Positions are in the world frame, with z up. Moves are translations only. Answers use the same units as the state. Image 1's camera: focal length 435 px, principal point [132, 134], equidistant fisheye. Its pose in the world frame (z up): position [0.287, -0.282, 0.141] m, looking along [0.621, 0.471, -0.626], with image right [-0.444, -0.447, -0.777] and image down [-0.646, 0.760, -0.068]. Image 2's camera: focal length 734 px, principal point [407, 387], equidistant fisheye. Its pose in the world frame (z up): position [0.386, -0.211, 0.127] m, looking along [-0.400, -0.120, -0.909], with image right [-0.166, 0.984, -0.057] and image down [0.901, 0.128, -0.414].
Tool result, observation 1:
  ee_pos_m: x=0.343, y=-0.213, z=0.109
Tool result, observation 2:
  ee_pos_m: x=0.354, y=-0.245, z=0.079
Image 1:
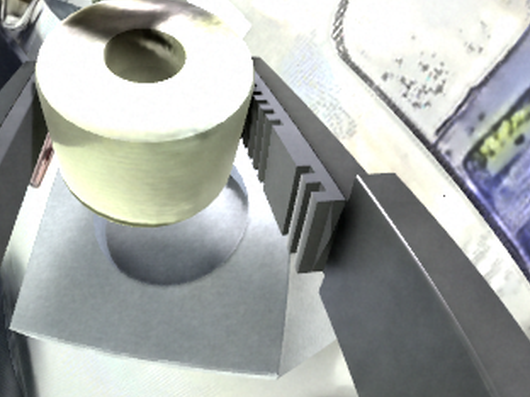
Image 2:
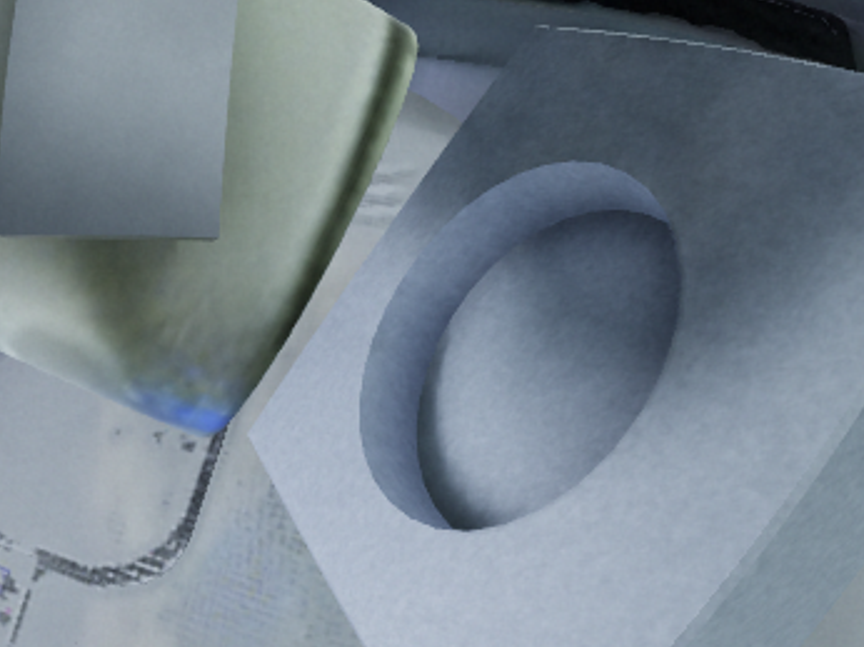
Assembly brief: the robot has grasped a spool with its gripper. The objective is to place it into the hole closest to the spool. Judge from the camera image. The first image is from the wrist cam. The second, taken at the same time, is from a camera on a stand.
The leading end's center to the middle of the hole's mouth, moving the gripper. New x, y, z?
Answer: x=0.352, y=-0.226, z=0.060
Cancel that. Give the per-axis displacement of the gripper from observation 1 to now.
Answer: x=0.011, y=-0.032, z=-0.030
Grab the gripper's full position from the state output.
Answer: x=0.354, y=-0.245, z=0.079
